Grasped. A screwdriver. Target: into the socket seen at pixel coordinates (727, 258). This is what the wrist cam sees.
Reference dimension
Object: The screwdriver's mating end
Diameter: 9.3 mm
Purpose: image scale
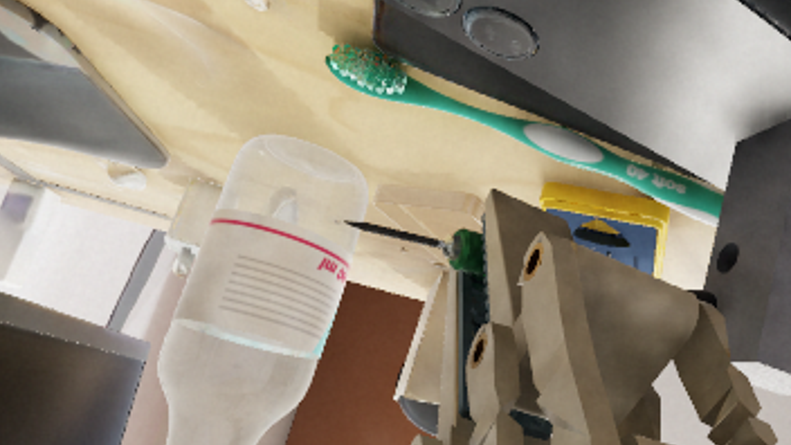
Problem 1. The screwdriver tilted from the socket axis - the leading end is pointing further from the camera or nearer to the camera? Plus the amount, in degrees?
13° further
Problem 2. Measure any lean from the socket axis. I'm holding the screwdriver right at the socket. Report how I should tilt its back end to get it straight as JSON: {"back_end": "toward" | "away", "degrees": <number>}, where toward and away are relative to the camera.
{"back_end": "away", "degrees": 13}
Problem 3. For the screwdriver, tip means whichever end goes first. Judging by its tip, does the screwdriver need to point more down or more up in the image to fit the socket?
down
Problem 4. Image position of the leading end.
[707, 306]
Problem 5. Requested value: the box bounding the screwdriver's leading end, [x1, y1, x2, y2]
[696, 291, 718, 321]
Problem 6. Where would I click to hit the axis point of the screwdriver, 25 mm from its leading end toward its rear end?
[647, 292]
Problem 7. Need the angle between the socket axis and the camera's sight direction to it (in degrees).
56
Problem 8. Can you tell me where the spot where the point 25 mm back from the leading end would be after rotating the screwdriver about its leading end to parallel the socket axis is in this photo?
[639, 280]
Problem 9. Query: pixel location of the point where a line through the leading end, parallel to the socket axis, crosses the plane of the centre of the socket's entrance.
[713, 309]
